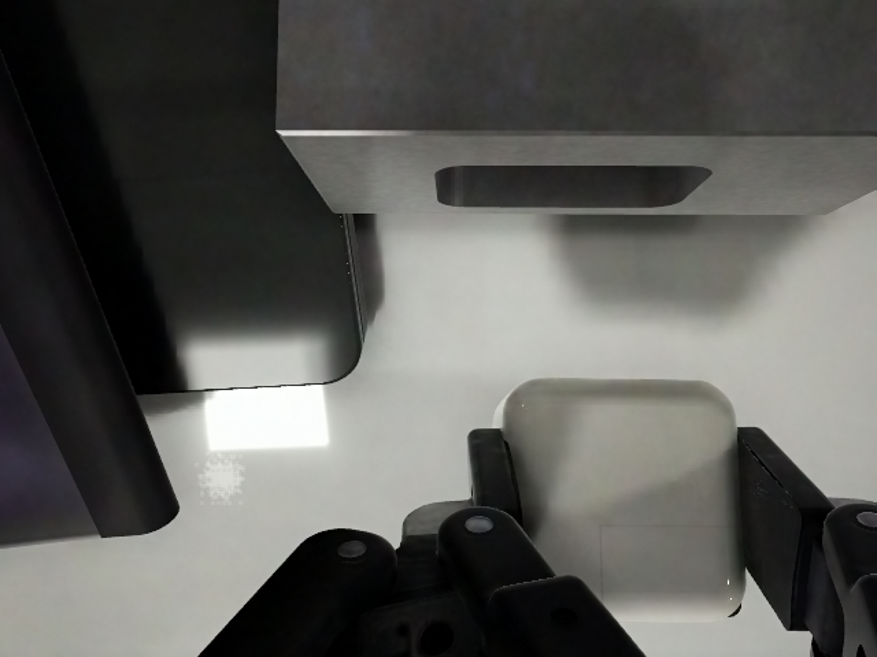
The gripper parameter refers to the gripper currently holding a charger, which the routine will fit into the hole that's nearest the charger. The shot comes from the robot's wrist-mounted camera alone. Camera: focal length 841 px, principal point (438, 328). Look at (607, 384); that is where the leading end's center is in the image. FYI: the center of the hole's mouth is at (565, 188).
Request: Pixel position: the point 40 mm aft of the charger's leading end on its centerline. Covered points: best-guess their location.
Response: (613, 587)

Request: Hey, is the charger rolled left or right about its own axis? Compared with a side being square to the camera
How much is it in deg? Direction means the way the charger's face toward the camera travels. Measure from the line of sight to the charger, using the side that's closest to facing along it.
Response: right, 14°

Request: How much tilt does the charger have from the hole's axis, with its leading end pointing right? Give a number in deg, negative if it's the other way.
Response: -1

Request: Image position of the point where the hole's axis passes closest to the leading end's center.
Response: (566, 382)

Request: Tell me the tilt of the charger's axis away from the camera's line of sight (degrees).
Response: 82°

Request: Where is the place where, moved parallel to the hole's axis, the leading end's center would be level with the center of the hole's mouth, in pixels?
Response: (605, 214)

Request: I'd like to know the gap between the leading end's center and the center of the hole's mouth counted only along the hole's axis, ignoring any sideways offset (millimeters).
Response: 35.5 mm

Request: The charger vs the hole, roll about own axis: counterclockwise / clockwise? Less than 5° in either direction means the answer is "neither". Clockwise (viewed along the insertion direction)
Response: neither

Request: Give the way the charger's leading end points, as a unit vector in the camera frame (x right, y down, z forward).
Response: [0.01, -0.98, 0.20]

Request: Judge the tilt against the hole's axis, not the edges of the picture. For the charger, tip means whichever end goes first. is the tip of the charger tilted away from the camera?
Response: yes

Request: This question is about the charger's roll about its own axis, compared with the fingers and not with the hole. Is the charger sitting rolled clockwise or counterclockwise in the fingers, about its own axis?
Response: clockwise

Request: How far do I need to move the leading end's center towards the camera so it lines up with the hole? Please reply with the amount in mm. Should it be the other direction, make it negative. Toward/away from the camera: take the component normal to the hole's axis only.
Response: +23.1

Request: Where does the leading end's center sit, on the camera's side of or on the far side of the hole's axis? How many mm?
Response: far side, 23.1 mm
